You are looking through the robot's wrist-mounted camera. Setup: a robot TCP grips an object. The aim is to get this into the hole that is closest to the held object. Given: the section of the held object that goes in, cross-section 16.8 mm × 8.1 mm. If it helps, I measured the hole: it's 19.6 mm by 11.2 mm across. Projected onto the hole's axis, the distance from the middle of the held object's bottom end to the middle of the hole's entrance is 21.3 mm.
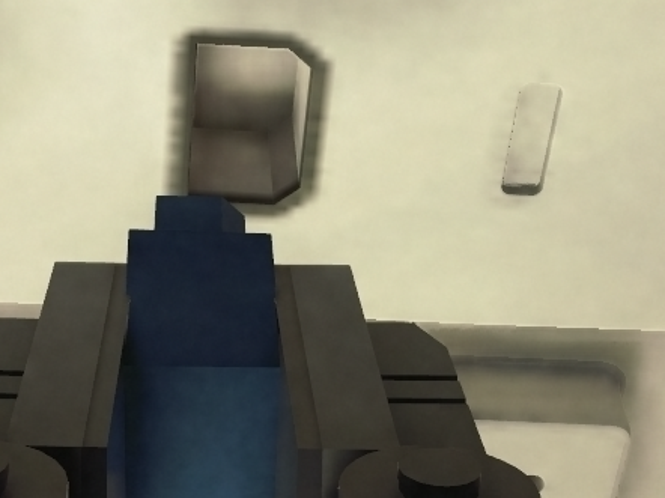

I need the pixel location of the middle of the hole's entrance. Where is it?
[248, 127]

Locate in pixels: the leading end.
[199, 273]

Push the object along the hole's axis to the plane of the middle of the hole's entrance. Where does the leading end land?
[198, 122]

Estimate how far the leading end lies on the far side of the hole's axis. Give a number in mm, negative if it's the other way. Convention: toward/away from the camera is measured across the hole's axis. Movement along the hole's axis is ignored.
-0.7

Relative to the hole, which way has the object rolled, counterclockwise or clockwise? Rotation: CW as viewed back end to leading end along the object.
Counterclockwise

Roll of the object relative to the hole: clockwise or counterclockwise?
Counterclockwise

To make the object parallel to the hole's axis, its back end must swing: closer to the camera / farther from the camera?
Farther

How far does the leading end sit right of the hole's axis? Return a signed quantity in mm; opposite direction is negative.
-5.0

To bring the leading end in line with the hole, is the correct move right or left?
Right

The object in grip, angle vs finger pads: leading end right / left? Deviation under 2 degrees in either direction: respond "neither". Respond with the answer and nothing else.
neither

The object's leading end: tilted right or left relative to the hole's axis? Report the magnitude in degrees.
0 degrees
